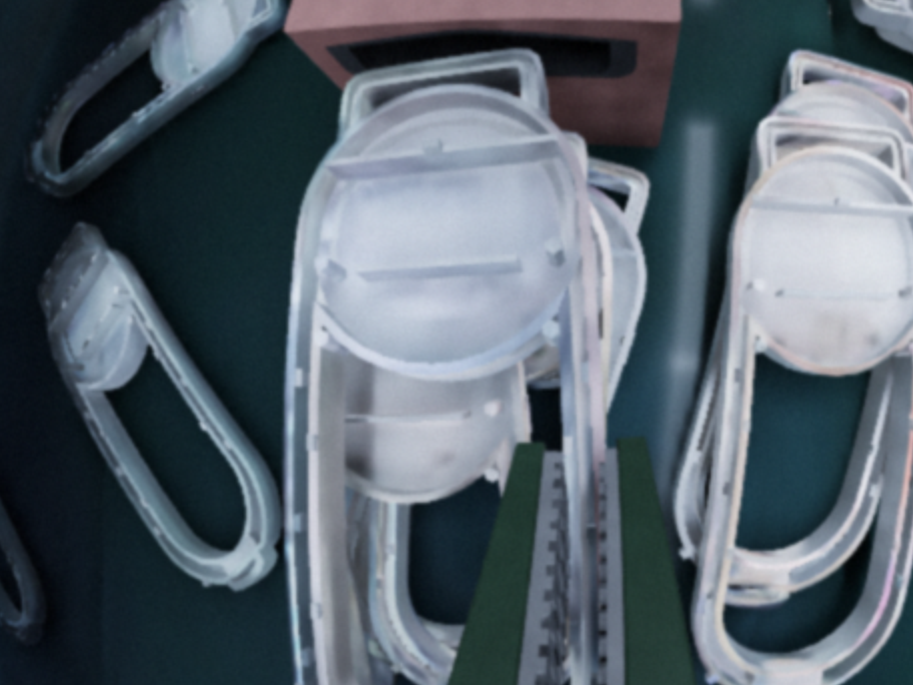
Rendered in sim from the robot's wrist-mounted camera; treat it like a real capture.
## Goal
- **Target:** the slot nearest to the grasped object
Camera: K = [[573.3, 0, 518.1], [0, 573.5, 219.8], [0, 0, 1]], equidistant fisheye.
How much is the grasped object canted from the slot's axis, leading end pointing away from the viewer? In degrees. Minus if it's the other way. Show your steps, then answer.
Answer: If it were straight, the grasped object would be seen about 63° from end-on
It's seen about 54° from end-on
Its back end leans 63 - 54 = 9° toward the viewer, so its leading end points away from the viewer
Final answer: 9
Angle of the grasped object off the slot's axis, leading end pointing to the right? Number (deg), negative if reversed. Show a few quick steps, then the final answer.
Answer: Leading end at (445, 71)
50 mm back along its center line: (439, 271)
If it were straight, that would be at (416, 277)
The difference has a component of 22.5 px to the right
At about 4.7 px/mm, that's 22.5 / 4.7 = 4.8 mm
Its back end leans asin(4.8 / 50) = 6° that way, so its leading end points to the left
Final answer: -6
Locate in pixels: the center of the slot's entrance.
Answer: (476, 54)
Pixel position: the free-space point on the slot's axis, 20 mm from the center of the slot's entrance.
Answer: (465, 129)
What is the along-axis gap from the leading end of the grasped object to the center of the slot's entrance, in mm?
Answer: 5.0
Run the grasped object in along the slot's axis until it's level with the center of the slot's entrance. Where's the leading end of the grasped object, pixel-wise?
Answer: (448, 53)
